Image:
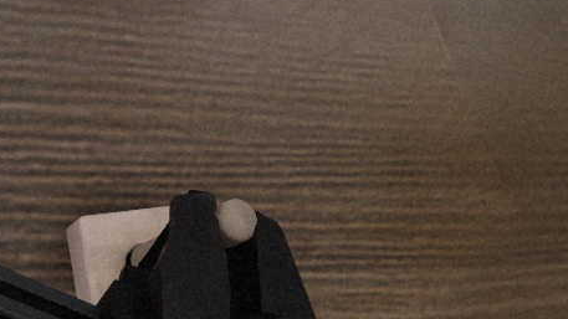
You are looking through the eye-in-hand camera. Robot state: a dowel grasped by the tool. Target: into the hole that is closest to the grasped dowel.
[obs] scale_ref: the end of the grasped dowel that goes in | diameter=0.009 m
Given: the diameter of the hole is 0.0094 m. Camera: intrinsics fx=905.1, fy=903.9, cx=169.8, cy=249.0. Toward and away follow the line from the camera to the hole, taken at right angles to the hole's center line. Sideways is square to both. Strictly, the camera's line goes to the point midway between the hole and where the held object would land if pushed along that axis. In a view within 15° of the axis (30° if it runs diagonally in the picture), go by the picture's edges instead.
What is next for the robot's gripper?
Swing the dowel's rear end 4.5 deg to the near side, pivoting on its leading end. Then slide it straight in.

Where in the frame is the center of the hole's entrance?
(144, 262)

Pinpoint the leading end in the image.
(147, 261)

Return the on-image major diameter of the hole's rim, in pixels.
39

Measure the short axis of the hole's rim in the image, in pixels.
37

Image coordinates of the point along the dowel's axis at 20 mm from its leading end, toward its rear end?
(179, 245)

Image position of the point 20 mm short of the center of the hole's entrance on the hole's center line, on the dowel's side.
(170, 250)

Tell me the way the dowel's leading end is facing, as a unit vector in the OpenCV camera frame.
[-0.39, 0.19, 0.90]

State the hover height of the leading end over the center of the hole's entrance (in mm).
3.2

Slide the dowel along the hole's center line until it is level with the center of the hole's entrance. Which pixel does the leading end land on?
(143, 263)

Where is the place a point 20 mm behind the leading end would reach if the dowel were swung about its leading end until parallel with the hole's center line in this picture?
(173, 248)
